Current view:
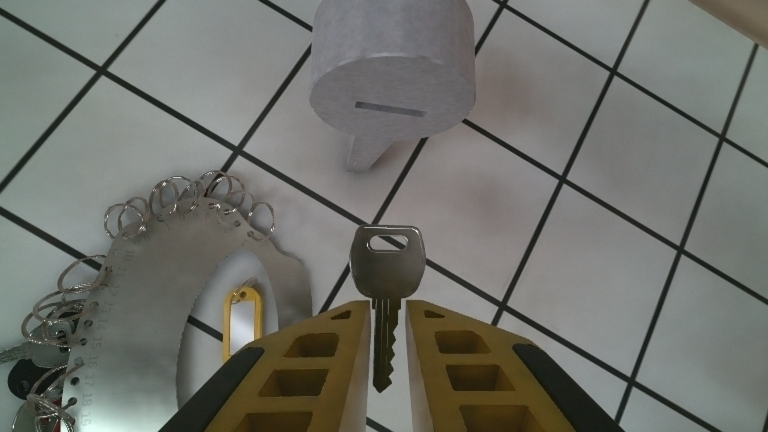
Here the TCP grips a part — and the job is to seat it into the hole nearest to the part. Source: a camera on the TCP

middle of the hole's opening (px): (391, 109)
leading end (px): (388, 224)
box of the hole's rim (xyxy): [354, 101, 428, 117]
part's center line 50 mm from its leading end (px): (384, 384)
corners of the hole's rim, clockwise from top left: (356, 101), (428, 111), (423, 117), (354, 107)
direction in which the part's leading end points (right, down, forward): [0.03, -1.00, 0.06]
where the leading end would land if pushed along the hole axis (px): (391, 96)
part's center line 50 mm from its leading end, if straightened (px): (386, 391)

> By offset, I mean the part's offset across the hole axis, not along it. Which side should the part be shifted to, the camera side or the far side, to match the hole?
The far side, 9 mm.

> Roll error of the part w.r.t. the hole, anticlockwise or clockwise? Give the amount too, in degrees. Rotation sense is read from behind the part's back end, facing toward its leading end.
anticlockwise, 9 degrees

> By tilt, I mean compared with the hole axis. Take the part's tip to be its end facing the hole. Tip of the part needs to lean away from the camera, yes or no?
Yes

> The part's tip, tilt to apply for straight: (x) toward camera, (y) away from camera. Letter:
y

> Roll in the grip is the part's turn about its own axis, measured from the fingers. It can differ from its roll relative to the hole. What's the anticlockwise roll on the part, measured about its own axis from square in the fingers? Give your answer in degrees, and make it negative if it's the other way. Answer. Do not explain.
-6
